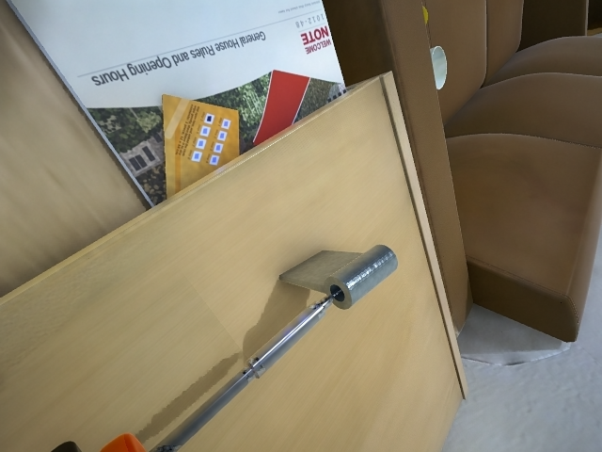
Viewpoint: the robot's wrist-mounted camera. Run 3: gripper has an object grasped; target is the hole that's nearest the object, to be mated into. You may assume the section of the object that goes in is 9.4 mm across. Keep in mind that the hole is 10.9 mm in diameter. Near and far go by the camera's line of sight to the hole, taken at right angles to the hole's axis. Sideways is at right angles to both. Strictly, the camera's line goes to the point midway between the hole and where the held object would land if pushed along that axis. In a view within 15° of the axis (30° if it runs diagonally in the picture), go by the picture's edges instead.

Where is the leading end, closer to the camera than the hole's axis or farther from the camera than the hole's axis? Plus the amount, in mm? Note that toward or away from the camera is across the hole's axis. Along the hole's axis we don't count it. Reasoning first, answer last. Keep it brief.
Leading end at (333, 295), hole at (337, 293)
Gap along the axis ≈ 4.9 mm
Pushed straight in, it lands at (338, 291)
Its miss has a component of 2.5 px closer to the camera
Scale that way ≈ 1.03 px/mm
Offset = 2.5 / 1.03 = 2.4 mm
Answer: closer, 2.4 mm
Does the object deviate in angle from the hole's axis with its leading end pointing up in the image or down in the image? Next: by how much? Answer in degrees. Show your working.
Leading end at (333, 295)
50 mm back along its center line: (264, 358)
If it were straight, that would be at (260, 349)
The difference has a component of 10.1 px down in the image
At about 2.29 px/mm, that's 10.1 / 2.29 = 4.4 mm
Its back end leans asin(4.4 / 50) = 5° that way, so its leading end points up in the image
Answer: up, 5°
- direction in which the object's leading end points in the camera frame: [0.69, -0.44, 0.57]
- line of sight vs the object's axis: 58°
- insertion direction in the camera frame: [0.73, -0.34, 0.59]
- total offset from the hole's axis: 2.4 mm
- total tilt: 6°
